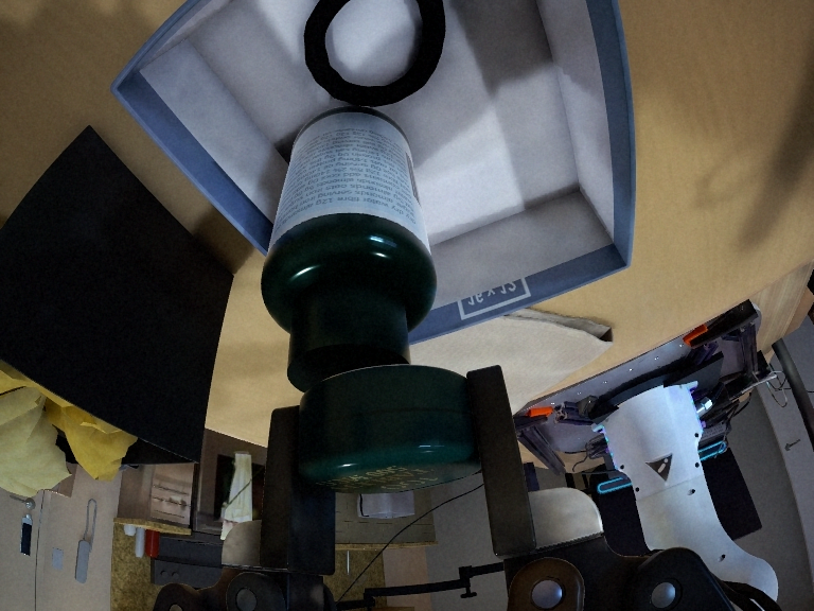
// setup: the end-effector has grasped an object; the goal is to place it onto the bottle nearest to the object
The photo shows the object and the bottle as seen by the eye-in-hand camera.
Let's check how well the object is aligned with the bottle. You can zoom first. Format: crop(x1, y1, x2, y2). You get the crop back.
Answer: crop(240, 240, 570, 570)
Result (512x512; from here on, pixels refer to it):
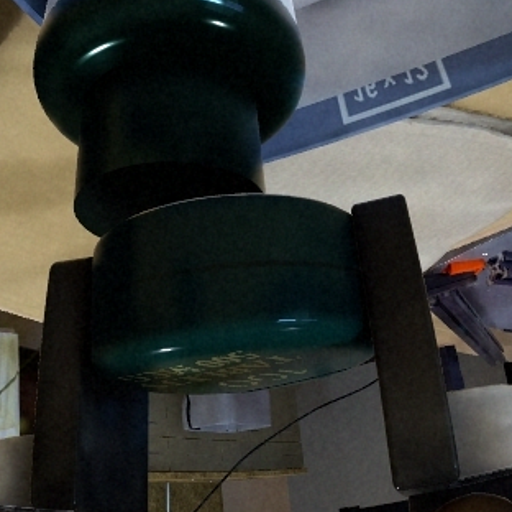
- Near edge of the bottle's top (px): (164, 161)
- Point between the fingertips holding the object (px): (236, 256)
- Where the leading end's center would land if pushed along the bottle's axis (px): (225, 198)

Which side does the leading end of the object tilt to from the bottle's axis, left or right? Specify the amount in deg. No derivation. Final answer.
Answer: Left, 1 degree
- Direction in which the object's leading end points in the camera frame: [-0.11, -0.81, 0.58]
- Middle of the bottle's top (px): (170, 213)

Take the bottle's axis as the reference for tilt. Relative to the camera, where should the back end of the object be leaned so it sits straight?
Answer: Toward the camera

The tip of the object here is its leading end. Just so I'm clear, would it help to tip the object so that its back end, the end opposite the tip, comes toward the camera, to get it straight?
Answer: Yes
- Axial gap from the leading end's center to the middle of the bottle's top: 9.2 mm
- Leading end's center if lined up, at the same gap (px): (172, 266)
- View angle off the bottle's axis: 63 degrees
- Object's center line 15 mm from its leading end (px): (239, 353)
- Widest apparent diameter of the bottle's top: 194 px
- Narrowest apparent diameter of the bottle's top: 90 px

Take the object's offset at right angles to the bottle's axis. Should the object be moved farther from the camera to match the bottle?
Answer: Yes

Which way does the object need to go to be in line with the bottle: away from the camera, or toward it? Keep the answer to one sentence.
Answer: It needs to go away from the camera.
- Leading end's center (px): (229, 253)
